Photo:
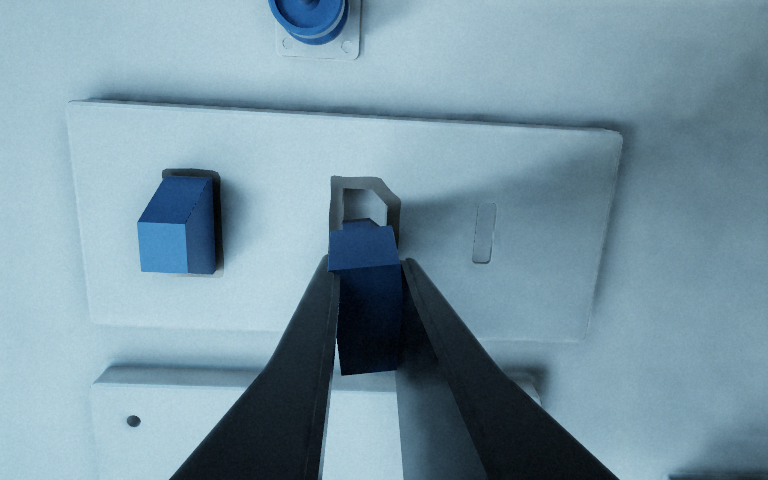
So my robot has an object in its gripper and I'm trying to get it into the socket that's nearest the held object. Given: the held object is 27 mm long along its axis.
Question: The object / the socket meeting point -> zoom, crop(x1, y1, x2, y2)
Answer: crop(240, 180, 450, 390)
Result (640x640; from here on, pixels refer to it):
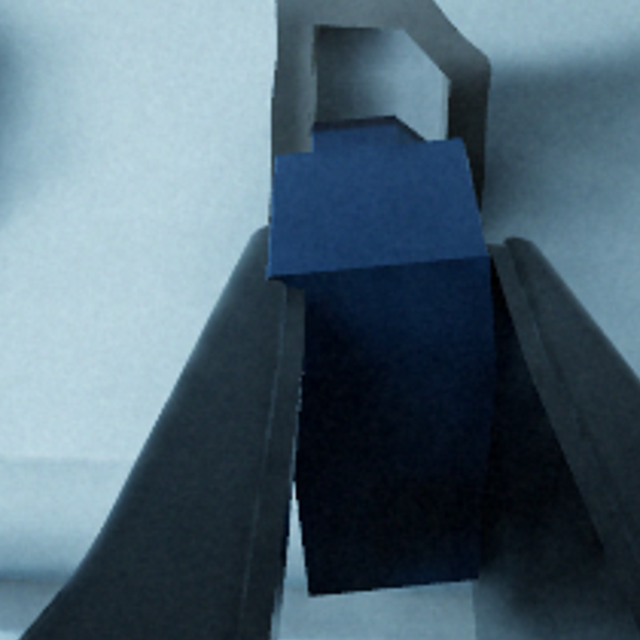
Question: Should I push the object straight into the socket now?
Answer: Not yet. Tilt the object's rear end 2.3° left and 7.2° towards the camera, pivoting on its leading end. Move the object 4.2 mm towards the camera. Then slide it straight in.
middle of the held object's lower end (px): (378, 225)
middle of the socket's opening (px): (377, 153)
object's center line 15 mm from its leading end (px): (386, 329)
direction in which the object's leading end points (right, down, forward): [-0.07, -0.41, 0.91]
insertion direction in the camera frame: [-0.03, -0.29, 0.96]
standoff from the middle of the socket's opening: 4.0 mm
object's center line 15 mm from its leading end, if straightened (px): (377, 302)
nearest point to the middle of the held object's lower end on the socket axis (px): (376, 168)
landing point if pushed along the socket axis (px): (378, 208)
